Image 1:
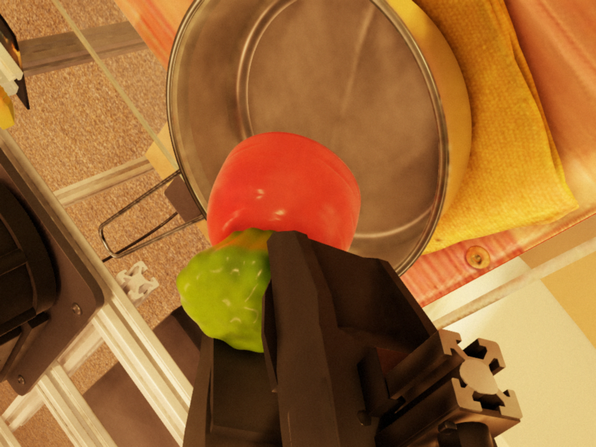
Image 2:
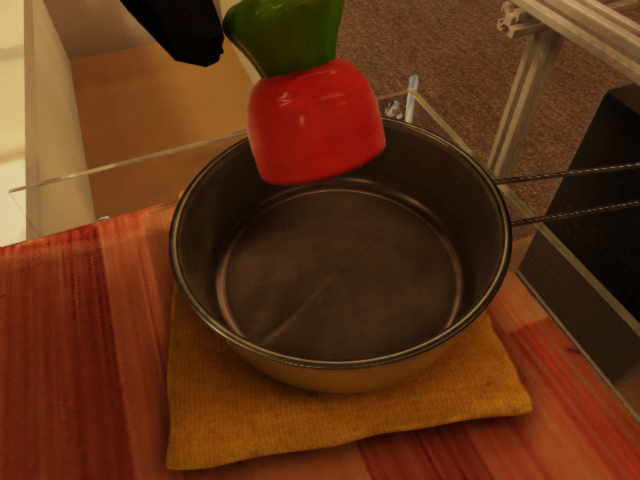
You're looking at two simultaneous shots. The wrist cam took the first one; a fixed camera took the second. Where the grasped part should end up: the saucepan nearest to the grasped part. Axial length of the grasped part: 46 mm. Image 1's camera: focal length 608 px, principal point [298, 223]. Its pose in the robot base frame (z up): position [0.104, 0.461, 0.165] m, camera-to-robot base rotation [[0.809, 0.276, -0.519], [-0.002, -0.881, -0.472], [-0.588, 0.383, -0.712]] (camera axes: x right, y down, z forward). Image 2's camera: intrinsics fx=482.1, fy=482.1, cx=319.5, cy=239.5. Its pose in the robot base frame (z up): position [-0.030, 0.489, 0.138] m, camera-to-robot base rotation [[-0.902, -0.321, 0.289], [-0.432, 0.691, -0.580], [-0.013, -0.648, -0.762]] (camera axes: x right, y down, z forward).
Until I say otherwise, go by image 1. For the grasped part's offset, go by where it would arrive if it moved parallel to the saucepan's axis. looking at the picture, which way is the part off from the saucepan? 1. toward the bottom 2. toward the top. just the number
1
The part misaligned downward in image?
Yes
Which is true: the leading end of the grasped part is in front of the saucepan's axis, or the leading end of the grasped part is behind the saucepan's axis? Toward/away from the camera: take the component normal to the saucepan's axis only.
In front
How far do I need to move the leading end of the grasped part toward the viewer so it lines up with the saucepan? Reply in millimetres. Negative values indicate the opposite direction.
-3.0
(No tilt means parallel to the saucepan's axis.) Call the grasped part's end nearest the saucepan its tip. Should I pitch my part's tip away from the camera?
No.
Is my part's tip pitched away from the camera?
Yes.
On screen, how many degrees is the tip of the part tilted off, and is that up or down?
24.8°, up
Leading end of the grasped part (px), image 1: [291, 189]
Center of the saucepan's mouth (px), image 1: [289, 145]
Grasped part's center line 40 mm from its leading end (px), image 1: [250, 305]
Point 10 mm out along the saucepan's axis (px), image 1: [267, 156]
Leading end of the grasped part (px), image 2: [321, 160]
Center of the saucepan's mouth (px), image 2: [338, 212]
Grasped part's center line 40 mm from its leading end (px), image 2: [280, 9]
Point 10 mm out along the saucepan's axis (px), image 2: [338, 186]
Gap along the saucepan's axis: 11.0 mm
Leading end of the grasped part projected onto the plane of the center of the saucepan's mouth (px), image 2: [321, 188]
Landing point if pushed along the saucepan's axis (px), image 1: [315, 176]
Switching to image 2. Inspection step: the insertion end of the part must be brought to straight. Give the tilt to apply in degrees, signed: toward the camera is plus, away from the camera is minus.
-23.2°
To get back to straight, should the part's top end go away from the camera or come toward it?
Toward
